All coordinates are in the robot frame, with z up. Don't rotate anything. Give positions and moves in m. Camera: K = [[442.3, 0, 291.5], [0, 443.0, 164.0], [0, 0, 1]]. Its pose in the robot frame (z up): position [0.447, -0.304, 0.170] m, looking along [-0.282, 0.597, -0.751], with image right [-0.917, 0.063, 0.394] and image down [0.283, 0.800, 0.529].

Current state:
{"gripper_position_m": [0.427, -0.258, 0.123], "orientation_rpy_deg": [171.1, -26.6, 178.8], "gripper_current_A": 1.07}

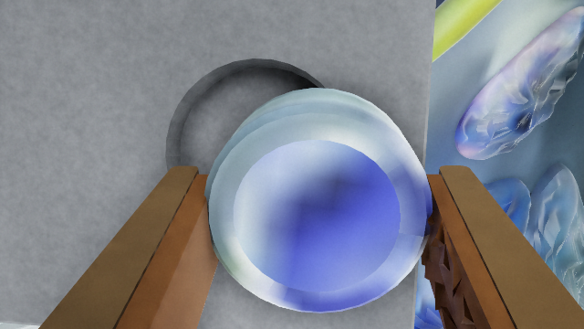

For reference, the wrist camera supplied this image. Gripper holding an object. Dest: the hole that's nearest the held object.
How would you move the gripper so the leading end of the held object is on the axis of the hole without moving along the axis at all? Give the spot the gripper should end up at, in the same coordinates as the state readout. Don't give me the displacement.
[0.435, -0.262, 0.116]

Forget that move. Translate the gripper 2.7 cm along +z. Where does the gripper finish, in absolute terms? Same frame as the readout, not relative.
[0.427, -0.258, 0.150]
